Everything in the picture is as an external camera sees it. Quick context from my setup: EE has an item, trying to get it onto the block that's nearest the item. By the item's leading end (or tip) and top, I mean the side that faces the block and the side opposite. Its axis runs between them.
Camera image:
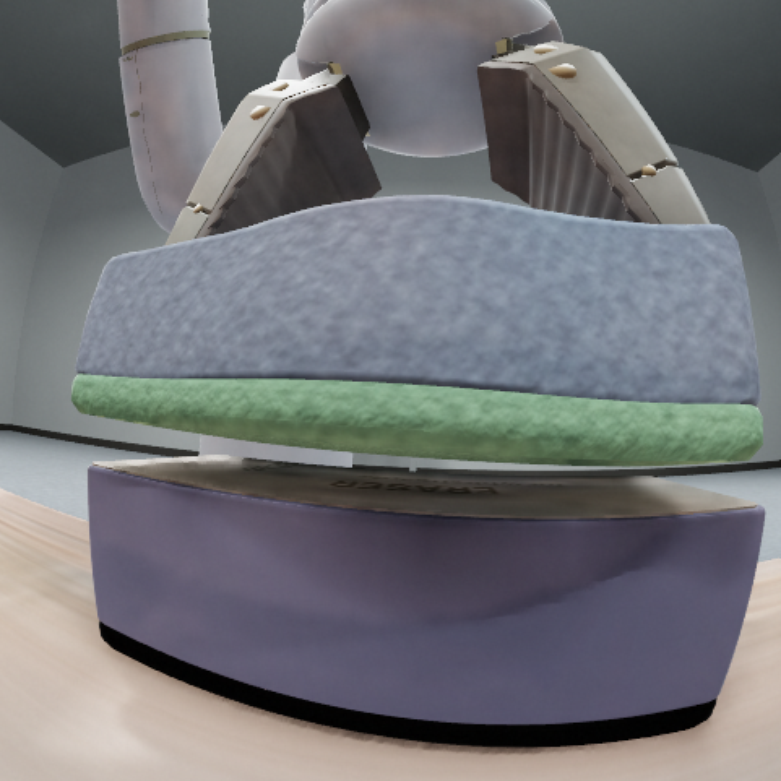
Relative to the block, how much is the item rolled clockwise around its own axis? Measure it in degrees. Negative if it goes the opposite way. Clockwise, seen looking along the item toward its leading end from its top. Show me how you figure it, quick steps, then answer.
Across its leading end, its midline runs from (187, 432) to (691, 464)
Matched to the block, that would run from (172, 429) to (679, 465)
So it's rolled about 6° clockwise
Answer: 6
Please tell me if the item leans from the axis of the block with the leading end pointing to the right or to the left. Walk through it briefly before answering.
Leading end at (405, 454)
30 mm back along its center line: (415, 310)
If it were straight, that would be at (410, 306)
The difference has a component of 5.1 px to the right
At about 4.81 px/mm, that's 5.1 / 4.81 = 1.1 mm
Its top leans asin(1.1 / 30) = 2° that way, so its leading end points to the left
Answer: Left
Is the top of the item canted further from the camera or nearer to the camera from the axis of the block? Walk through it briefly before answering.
Leading end at (405, 454)
30 mm back along its center line: (415, 310)
If it were straight, that would be at (410, 306)
The difference has a component of 3.4 px further from the camera
At about 1.34 px/mm, that's 3.4 / 1.34 = 2.5 mm
Its top leans asin(2.5 / 30) = 5° that way, so its leading end points nearer to the camera
Answer: Further
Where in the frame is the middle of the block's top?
(411, 484)
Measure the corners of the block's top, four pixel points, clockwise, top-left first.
(78, 461), (222, 453), (649, 474), (780, 505)
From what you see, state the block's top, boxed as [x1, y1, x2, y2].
[78, 453, 780, 505]
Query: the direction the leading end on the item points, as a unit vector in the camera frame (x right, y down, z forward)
[-0.09, 0.98, -0.18]
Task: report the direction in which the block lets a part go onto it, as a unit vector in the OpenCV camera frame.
[-0.05, 0.99, -0.10]
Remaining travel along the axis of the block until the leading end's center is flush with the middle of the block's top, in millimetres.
6.2 mm
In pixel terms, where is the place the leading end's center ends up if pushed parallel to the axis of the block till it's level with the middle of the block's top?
(403, 485)
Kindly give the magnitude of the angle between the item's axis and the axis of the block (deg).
5 degrees
